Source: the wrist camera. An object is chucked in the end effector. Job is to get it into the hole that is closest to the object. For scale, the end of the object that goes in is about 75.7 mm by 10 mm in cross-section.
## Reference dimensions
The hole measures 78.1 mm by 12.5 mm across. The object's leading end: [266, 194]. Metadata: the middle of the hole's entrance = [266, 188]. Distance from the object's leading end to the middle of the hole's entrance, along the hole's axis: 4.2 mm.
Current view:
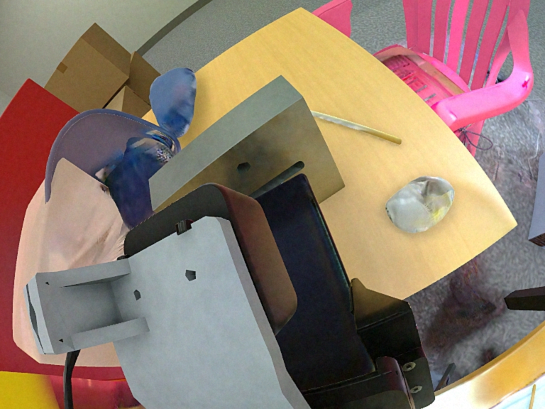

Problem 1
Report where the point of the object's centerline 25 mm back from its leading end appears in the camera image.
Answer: [272, 216]
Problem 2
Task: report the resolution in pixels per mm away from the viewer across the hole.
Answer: 0.7
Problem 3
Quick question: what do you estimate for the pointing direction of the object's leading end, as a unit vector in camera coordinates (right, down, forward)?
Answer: [-0.21, -0.74, 0.64]
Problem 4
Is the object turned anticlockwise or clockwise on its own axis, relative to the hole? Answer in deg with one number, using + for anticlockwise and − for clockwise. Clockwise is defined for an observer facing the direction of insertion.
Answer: 0
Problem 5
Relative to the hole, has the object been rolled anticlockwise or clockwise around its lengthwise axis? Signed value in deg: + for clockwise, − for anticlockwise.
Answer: 0
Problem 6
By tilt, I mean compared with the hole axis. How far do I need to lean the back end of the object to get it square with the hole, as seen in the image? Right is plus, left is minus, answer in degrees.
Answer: 9°
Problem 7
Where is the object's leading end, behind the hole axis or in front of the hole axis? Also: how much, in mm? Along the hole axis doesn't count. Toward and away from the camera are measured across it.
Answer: 2.0 mm behind
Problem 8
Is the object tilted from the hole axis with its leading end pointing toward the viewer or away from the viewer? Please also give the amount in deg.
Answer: 9° away
